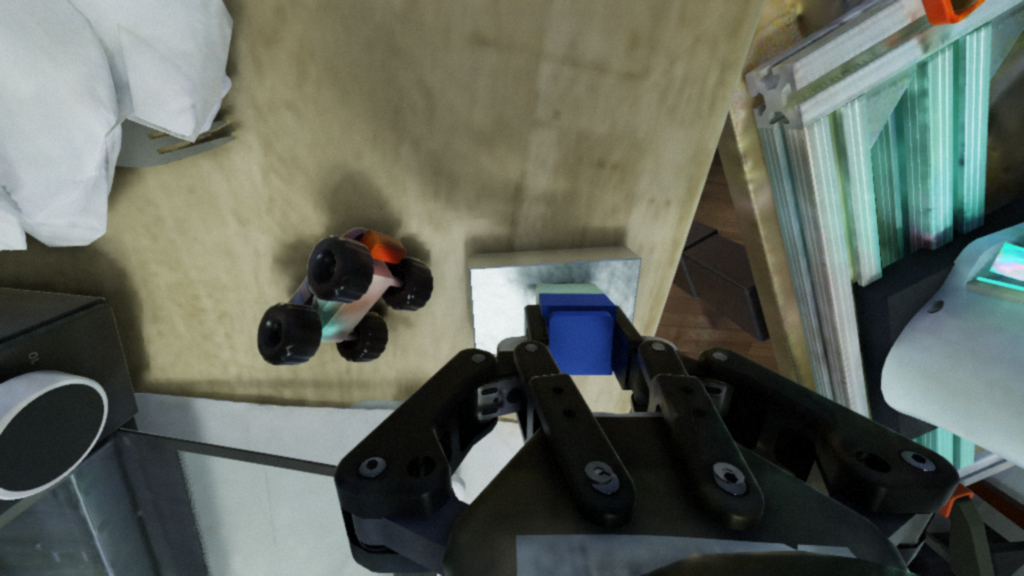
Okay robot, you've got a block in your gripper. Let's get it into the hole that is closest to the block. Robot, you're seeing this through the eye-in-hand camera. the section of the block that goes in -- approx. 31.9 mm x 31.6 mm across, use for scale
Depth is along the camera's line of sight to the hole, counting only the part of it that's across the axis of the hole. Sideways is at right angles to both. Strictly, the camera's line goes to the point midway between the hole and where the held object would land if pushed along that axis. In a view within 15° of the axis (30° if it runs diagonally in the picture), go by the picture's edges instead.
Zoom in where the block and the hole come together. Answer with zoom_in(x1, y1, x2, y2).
zoom_in(480, 230, 670, 420)
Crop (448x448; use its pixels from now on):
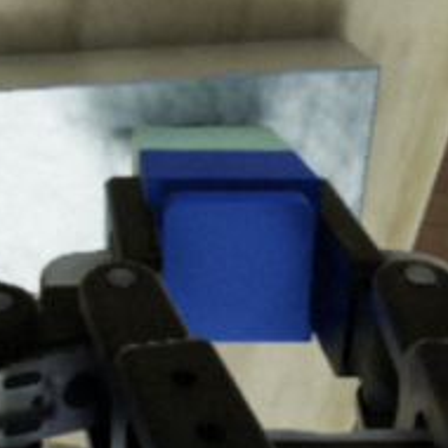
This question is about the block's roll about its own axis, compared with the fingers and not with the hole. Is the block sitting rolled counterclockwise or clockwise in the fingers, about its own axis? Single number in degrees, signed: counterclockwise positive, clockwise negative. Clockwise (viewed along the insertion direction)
0
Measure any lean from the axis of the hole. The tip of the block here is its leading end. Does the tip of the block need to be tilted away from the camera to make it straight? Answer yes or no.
no
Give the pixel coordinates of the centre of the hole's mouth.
(173, 189)
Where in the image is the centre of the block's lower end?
(200, 194)
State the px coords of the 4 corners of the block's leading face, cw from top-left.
(132, 126), (273, 125), (265, 259), (130, 260)
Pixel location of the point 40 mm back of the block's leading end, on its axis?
(233, 259)
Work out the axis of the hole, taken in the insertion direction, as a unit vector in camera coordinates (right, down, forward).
[-0.12, -0.40, 0.91]
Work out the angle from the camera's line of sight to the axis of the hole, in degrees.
30°
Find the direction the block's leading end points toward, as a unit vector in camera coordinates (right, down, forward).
[-0.01, -0.23, 0.97]
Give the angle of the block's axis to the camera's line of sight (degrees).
19°
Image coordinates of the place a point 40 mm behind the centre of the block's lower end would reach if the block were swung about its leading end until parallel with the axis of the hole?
(255, 294)
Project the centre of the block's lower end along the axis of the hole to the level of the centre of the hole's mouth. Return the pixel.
(192, 179)
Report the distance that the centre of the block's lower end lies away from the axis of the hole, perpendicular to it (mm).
5 mm
